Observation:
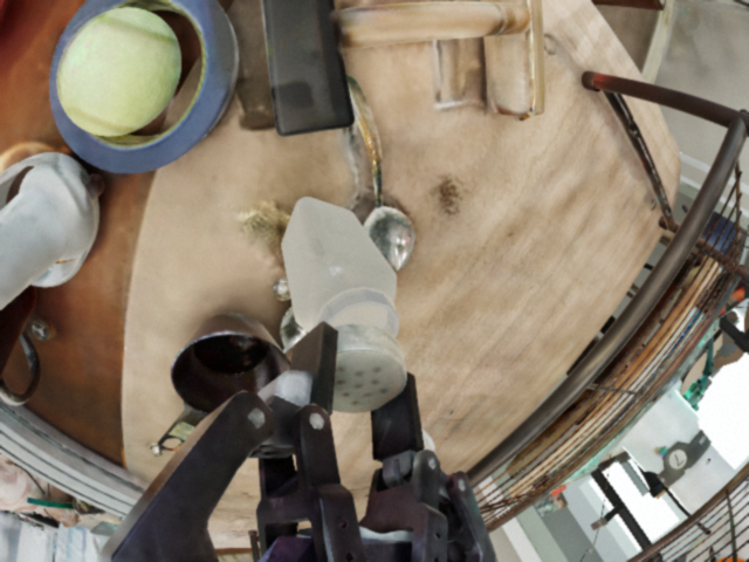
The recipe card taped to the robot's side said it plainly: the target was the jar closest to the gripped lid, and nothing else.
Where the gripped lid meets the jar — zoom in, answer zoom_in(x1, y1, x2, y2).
zoom_in(270, 260, 450, 440)
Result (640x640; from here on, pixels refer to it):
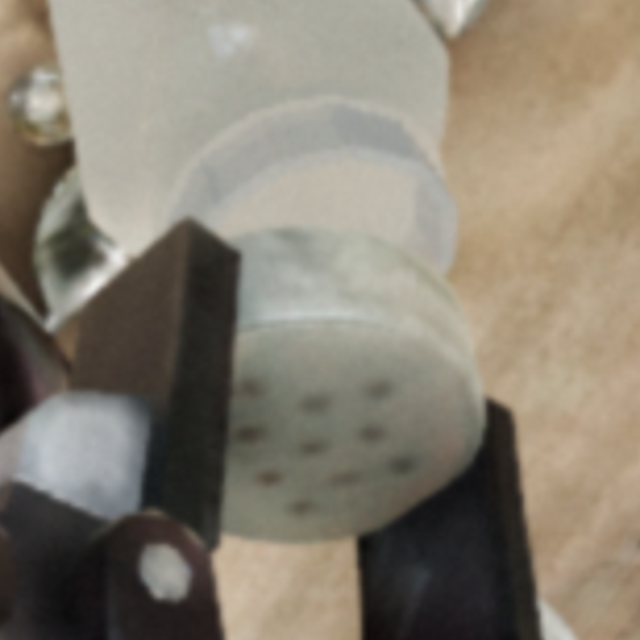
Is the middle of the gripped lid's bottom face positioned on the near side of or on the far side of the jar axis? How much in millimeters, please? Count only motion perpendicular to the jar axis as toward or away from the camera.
Far side, 6 mm
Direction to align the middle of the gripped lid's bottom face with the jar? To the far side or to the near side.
Near side
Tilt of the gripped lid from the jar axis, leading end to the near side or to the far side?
Far side
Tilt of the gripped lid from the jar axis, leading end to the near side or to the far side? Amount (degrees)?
Far side, 4°
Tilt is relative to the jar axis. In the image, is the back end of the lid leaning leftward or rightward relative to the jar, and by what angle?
Leftward, 12°
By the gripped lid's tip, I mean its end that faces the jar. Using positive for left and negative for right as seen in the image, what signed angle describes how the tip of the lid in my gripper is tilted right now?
-12°
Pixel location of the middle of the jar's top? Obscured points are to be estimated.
[323, 264]
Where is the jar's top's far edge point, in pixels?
[357, 353]
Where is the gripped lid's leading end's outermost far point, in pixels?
[341, 447]
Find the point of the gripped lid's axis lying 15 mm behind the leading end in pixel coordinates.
[307, 441]
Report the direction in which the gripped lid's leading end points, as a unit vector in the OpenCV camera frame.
[-0.10, -0.55, 0.83]
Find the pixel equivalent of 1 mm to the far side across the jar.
5.8
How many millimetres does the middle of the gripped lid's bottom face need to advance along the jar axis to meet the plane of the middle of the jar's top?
5 mm
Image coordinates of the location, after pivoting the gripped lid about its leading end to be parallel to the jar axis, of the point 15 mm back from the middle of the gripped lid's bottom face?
[335, 438]
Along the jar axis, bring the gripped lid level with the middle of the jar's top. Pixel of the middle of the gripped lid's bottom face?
[287, 316]
